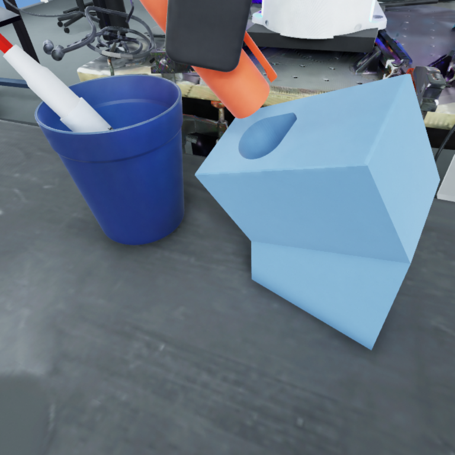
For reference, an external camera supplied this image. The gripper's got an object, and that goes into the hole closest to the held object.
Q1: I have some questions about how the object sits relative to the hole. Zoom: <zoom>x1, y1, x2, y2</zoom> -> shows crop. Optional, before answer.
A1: <zoom>190, 40, 330, 180</zoom>
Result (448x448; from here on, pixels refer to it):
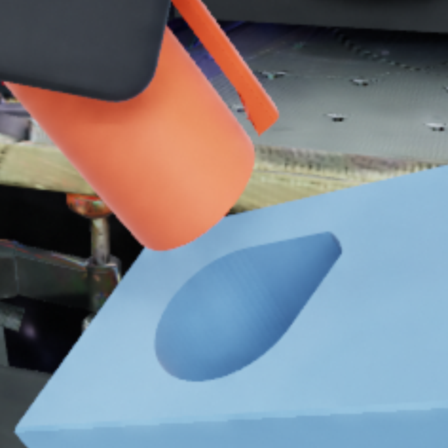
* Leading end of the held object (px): (200, 185)
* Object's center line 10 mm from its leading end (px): (144, 116)
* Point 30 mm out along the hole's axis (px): (95, 86)
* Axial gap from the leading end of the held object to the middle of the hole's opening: 13.9 mm
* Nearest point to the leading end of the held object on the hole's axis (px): (174, 211)
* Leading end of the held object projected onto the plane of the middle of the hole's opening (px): (258, 280)

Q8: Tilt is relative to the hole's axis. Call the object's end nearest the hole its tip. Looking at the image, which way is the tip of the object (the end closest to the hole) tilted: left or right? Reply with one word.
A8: right

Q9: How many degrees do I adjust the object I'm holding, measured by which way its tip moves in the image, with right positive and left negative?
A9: -7°

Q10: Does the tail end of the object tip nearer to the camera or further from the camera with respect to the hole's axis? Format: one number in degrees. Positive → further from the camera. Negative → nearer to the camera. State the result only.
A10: -1

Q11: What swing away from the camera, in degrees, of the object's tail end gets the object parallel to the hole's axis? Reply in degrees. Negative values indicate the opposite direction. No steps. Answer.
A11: 1

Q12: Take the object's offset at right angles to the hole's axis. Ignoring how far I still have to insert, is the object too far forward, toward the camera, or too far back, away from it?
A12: It's too far back.
